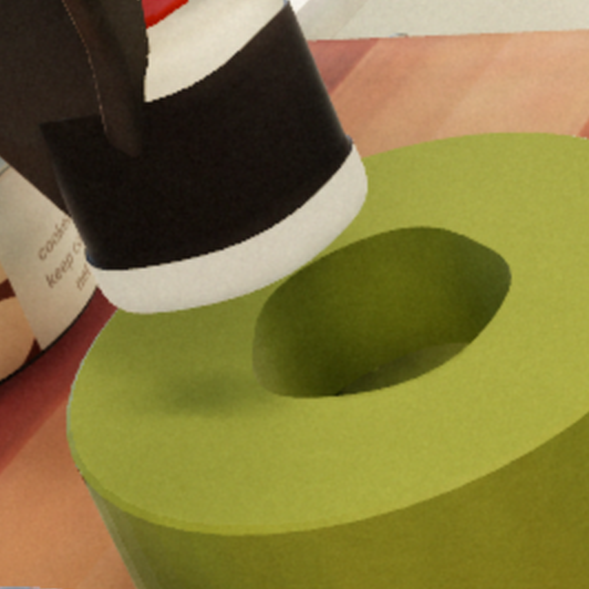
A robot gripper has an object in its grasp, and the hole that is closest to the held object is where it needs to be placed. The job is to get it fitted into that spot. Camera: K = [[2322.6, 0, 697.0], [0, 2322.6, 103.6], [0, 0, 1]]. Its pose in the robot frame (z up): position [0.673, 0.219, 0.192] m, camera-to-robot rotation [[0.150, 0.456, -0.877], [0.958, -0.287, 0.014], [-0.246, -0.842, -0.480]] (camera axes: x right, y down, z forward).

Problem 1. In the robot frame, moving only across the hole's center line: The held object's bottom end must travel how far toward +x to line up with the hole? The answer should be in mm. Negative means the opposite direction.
-9

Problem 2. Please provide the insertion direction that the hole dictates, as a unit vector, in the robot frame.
[0.00, 0.00, -1.00]

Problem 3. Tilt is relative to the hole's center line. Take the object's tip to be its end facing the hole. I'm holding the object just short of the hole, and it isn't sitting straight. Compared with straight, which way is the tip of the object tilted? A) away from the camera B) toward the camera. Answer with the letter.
B

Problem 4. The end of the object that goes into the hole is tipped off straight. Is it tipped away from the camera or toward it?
toward

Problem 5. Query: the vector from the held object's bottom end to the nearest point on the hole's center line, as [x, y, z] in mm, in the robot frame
[-8.8, 10.9, 0.0]

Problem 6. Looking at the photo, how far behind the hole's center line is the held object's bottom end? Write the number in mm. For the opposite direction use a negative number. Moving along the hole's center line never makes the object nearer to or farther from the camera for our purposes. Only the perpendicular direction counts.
-7
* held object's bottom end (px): [242, 238]
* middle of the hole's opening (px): [380, 307]
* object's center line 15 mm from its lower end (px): [193, 130]
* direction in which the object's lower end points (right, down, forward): [0.30, 0.87, 0.40]
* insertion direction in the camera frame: [0.25, 0.84, 0.48]
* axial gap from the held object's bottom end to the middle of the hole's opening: 20 mm
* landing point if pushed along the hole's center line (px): [297, 371]
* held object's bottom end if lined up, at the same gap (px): [329, 176]
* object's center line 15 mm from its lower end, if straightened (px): [198, 133]
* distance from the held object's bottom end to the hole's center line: 14 mm
